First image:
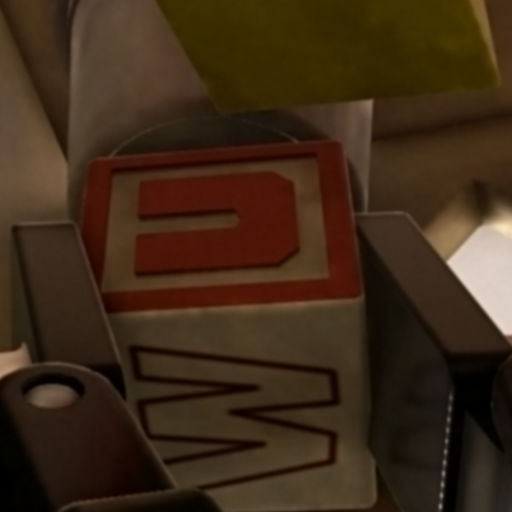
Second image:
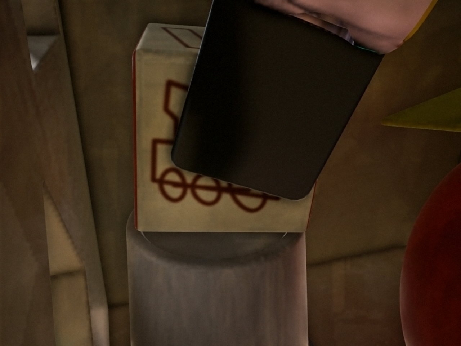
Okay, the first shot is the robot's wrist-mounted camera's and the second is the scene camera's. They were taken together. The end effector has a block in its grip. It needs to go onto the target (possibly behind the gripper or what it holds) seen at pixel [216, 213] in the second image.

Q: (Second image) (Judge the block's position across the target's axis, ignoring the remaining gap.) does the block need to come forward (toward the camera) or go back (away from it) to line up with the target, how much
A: back, 1.5 mm

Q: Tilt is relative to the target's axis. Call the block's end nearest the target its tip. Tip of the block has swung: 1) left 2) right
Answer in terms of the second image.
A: 1

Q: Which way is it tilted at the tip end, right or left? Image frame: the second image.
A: left

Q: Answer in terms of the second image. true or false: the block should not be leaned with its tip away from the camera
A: true

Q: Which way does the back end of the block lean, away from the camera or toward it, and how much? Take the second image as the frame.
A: Toward the camera, 2 degrees.

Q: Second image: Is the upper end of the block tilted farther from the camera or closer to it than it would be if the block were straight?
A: closer
